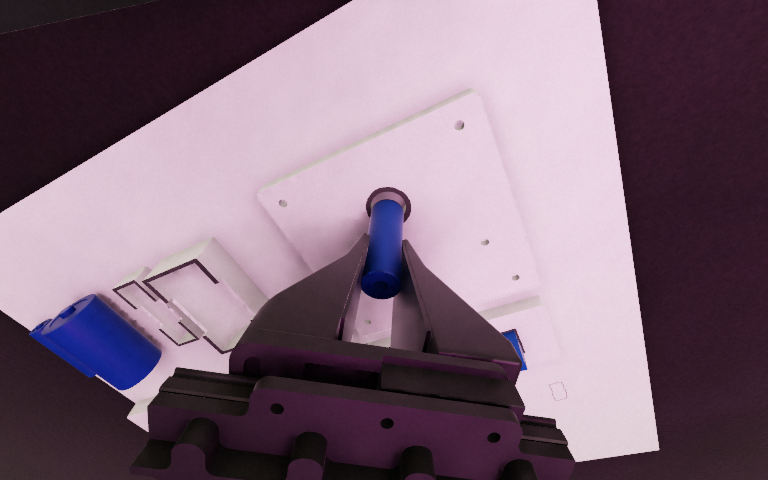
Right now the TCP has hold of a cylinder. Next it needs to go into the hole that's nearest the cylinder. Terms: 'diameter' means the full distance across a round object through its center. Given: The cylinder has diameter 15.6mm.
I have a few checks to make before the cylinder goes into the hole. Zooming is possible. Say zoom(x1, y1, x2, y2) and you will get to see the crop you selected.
zoom(300, 180, 440, 320)
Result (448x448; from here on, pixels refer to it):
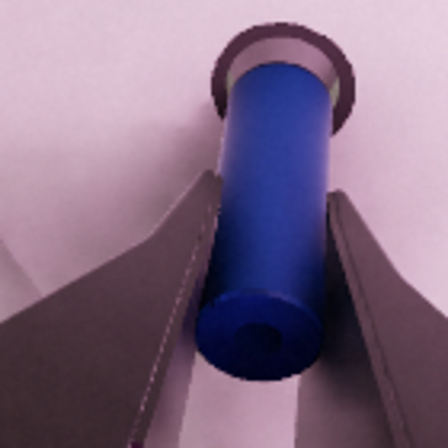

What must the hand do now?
Tilt the cylinder's tail end 4° to the near side, pivoting on its leading end. Move the cylinder 1.8 mm to the near side. Then guide it straight in.

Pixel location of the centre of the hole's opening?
(282, 88)

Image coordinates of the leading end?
(280, 103)

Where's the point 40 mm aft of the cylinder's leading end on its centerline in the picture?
(263, 287)

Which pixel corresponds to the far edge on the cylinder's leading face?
(275, 145)

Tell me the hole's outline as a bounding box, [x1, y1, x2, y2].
[225, 37, 339, 136]

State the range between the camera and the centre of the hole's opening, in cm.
17.5 cm

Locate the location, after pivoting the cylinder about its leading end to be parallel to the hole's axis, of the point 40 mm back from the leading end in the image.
(263, 268)

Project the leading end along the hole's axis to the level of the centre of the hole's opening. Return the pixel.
(280, 98)

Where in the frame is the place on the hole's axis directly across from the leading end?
(281, 93)
